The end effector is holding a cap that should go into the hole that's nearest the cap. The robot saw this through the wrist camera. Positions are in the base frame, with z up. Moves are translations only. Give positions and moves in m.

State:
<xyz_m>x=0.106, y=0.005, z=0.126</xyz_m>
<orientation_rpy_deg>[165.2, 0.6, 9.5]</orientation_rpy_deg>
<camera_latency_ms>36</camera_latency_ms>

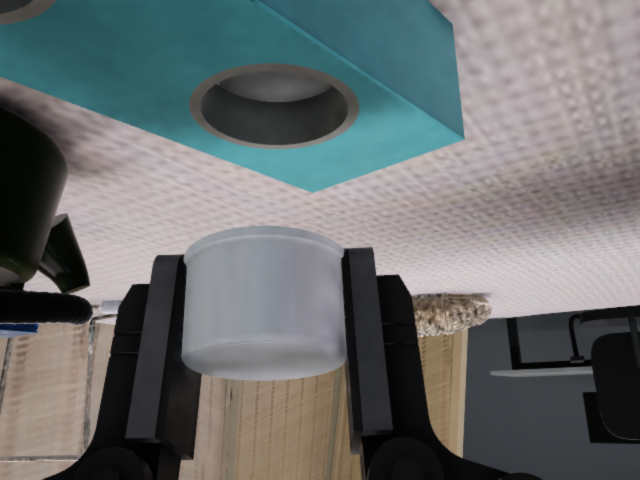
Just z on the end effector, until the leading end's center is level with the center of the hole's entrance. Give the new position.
x=0.106, y=0.005, z=0.088
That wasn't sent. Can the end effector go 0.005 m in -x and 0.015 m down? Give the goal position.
x=0.101, y=0.005, z=0.111
